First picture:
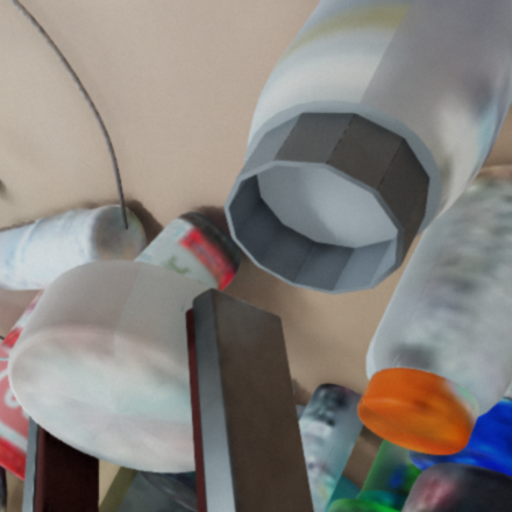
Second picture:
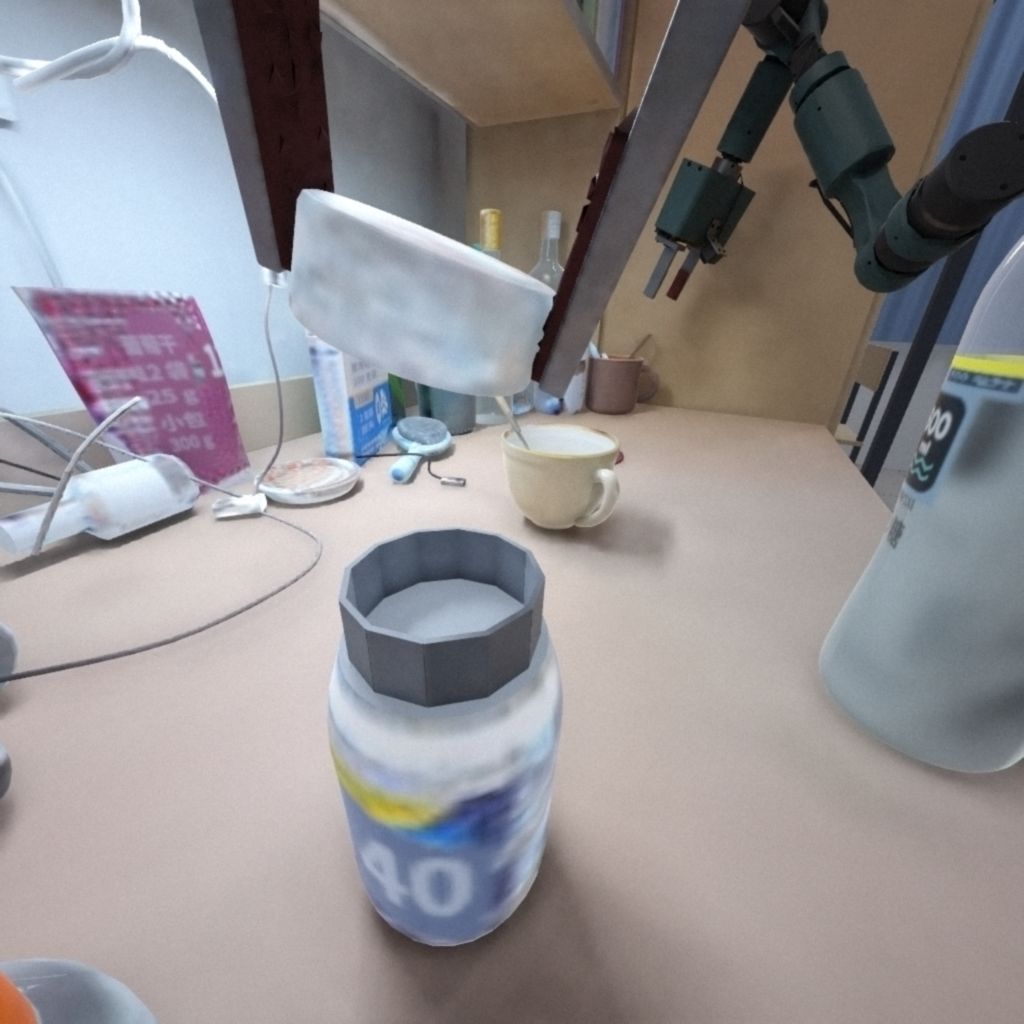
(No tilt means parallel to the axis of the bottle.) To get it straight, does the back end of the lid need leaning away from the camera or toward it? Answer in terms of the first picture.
Away from the camera

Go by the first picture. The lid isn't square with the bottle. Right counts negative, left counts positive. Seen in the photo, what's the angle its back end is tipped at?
-11°

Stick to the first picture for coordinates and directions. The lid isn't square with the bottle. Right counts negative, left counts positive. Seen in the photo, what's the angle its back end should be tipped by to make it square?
11°

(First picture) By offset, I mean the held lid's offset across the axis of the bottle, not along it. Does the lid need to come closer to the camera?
Yes.

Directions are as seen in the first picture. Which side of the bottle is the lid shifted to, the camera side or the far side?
The far side, 1.8 mm.

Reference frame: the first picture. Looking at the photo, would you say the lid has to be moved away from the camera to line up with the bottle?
No

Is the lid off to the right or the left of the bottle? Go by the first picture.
It's off to the left.
